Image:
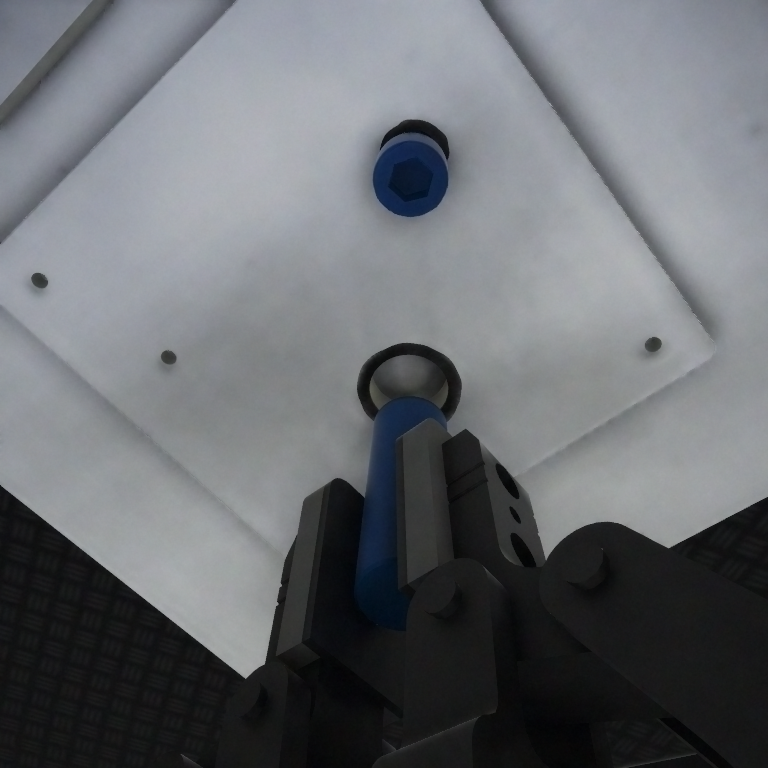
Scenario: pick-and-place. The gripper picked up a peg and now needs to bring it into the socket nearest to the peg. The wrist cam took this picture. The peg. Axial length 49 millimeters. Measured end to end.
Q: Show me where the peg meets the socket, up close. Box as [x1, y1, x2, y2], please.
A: [290, 300, 500, 510]
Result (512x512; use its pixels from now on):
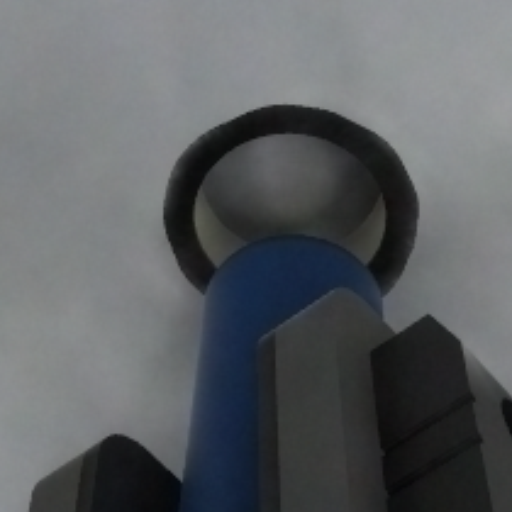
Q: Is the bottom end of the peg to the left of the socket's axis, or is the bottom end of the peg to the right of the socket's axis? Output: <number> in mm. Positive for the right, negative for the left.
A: 0.6
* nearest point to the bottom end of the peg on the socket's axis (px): (287, 259)
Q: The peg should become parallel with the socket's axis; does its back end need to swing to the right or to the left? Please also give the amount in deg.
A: 0°
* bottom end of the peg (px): (293, 309)
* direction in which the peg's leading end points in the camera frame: [0.05, -0.48, 0.87]
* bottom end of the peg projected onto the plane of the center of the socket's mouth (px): (294, 267)
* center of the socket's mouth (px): (289, 219)
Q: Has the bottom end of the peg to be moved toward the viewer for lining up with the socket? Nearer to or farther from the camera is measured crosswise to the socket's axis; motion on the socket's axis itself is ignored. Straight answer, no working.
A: yes
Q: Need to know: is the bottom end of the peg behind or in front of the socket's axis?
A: behind
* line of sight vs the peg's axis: 32°
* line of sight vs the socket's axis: 29°
